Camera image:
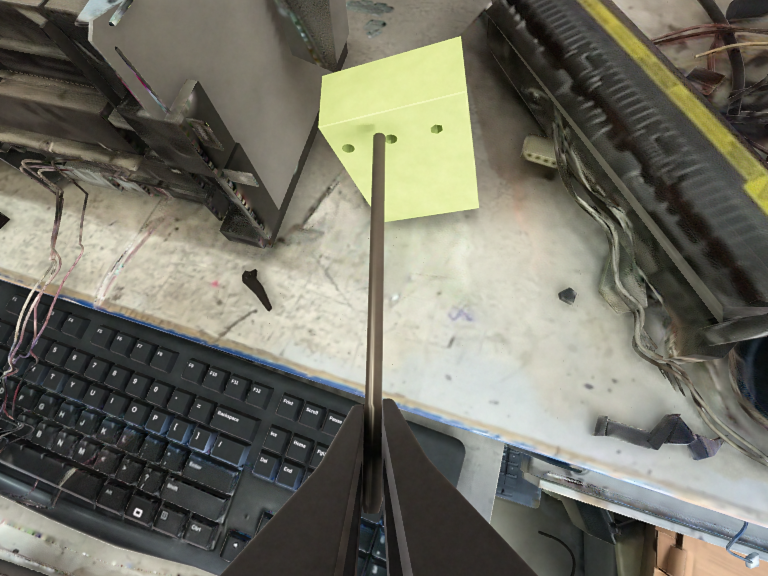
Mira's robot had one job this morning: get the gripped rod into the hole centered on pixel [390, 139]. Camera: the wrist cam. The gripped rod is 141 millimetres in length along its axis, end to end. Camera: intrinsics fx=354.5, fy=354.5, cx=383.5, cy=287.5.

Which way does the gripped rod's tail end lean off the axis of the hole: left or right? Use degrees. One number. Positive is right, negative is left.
-0.3
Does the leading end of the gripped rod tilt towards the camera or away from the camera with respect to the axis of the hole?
Away
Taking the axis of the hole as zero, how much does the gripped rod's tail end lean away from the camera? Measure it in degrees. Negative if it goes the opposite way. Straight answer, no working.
-4.1
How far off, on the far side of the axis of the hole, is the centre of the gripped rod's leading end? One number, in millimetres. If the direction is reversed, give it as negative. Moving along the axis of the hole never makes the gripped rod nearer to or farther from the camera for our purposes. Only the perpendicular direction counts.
-10
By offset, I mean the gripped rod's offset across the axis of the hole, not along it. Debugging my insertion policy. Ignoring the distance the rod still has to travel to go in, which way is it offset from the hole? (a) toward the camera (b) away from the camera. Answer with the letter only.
a
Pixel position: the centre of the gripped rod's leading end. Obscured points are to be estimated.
(379, 137)
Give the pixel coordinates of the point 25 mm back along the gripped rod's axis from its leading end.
(378, 183)
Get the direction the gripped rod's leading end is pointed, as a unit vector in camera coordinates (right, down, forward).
[0.01, -0.92, 0.38]
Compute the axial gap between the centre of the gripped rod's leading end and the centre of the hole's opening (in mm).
8
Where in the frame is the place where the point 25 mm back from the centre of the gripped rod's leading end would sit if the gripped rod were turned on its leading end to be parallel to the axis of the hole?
(378, 186)
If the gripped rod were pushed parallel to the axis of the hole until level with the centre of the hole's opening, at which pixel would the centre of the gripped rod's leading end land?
(379, 123)
